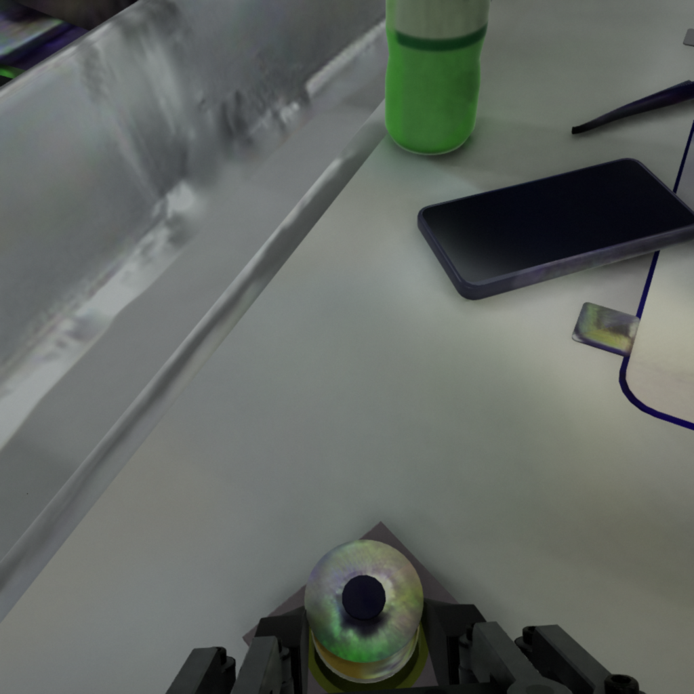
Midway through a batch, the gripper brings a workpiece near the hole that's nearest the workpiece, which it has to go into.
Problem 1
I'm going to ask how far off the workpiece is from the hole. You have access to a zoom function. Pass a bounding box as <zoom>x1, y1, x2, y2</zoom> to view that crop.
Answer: <zoom>220, 474, 440, 694</zoom>
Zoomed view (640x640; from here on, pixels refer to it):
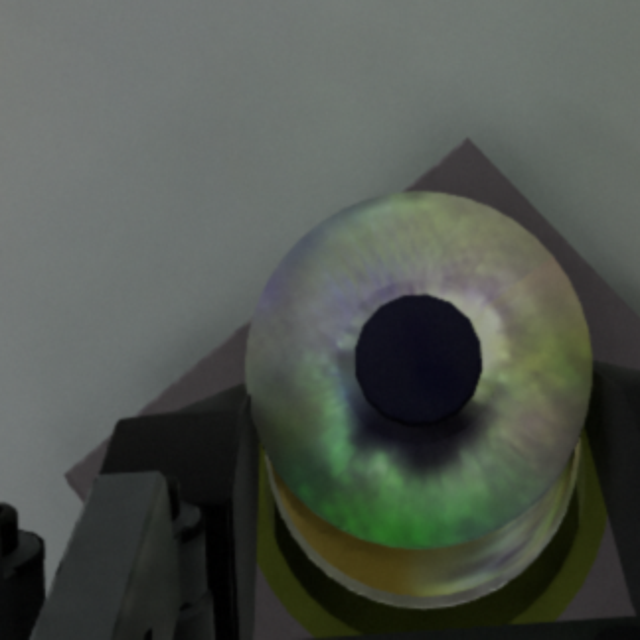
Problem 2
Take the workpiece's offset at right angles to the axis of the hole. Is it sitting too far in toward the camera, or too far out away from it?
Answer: Too far in toward the camera
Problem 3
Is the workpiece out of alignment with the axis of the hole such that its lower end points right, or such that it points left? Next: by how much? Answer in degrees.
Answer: 0°
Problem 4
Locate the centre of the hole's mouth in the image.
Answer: (424, 469)
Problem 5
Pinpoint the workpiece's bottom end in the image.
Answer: (421, 436)
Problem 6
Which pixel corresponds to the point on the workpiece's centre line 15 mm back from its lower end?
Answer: (420, 397)
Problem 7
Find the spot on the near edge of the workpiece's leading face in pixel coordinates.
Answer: (431, 609)
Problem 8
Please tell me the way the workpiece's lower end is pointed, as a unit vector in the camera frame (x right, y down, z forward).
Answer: [0.04, 0.63, 0.77]
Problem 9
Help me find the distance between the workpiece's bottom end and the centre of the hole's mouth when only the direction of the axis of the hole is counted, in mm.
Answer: 23.8
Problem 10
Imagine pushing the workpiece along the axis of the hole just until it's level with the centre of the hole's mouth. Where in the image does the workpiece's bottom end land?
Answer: (425, 493)
